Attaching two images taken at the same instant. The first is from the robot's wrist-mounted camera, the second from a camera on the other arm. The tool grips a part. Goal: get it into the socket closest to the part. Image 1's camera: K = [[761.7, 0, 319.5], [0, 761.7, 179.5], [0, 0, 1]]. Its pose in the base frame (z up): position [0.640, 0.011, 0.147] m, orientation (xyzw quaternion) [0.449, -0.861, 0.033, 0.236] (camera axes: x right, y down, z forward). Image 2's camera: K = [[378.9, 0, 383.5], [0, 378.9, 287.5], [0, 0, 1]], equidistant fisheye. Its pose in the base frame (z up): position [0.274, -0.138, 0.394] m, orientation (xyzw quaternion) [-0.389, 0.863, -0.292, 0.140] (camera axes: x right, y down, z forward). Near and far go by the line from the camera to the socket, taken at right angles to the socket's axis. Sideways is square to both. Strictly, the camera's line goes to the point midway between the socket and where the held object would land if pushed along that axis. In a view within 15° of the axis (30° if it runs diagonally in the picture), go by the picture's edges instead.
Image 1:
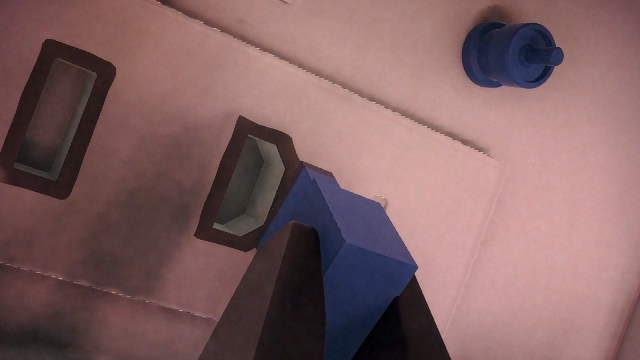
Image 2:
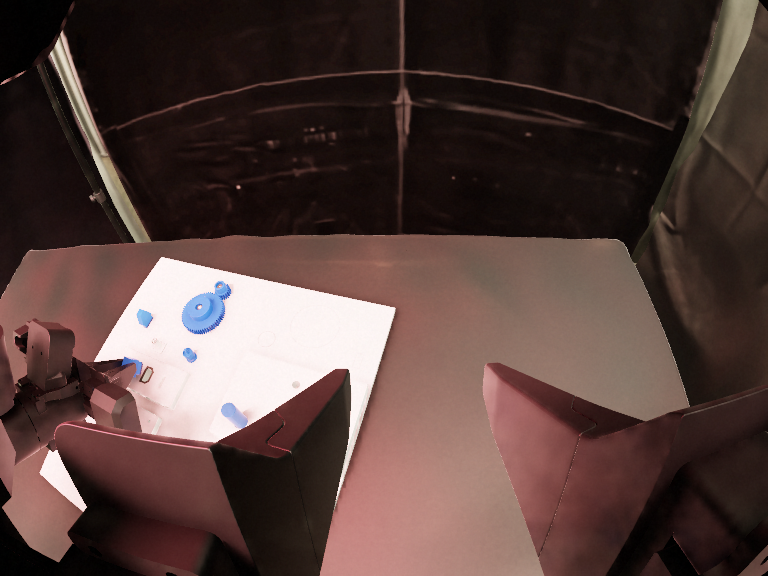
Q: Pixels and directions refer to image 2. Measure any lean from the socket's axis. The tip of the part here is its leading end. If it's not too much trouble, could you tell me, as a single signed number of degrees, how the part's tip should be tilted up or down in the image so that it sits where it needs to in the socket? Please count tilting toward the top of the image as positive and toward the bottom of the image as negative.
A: -22.3°
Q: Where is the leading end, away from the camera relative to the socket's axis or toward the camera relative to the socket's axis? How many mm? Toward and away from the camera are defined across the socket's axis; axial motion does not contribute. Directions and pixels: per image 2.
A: Toward, 0.5 mm
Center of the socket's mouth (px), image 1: x=253, y=189
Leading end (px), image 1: x=297, y=209
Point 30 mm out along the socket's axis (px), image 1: x=324, y=221
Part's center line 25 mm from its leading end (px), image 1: x=339, y=305
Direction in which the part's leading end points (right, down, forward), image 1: [-0.26, -0.50, 0.83]
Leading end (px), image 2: x=139, y=368
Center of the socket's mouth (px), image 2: x=147, y=375
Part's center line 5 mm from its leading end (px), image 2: x=137, y=368
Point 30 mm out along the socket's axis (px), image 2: x=134, y=364
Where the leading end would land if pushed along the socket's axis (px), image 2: x=147, y=375
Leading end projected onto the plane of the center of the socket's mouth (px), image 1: x=256, y=190
